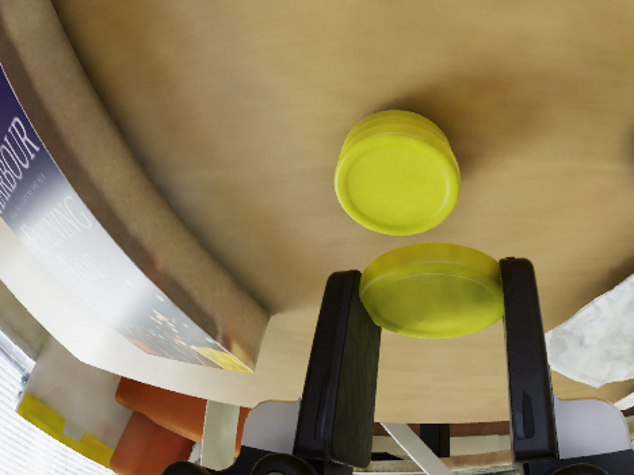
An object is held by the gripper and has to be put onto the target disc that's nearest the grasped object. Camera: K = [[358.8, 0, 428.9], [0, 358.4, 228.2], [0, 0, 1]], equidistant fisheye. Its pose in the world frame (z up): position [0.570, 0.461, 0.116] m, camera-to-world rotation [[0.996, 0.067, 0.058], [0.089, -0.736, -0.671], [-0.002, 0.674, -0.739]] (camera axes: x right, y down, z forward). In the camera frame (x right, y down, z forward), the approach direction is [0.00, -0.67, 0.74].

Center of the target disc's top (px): [396, 190]
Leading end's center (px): [434, 286]
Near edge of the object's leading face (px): [441, 239]
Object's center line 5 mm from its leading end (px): [434, 306]
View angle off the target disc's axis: 37°
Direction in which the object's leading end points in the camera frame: [0.01, -0.75, 0.66]
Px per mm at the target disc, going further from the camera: 3.3
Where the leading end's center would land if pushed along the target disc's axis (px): [433, 216]
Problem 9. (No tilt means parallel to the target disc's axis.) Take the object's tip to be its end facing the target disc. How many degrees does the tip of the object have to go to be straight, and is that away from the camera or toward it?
7°, away from the camera
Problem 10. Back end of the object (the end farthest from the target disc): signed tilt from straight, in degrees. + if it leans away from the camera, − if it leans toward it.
7°
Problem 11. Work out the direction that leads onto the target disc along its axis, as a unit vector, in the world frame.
[0.00, 0.00, -1.00]
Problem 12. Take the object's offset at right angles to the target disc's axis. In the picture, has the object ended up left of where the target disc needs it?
No
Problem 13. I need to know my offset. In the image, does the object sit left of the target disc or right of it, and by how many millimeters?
Right of it, 10 mm
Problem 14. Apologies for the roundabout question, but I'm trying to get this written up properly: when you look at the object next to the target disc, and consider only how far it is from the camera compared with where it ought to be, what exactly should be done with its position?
Move it closer to the camera
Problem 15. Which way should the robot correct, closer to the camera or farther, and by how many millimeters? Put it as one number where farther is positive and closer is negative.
-8 mm
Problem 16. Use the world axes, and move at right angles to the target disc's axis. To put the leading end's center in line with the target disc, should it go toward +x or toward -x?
-x
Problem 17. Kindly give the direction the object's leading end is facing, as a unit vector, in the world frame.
[0.00, 0.12, -0.99]
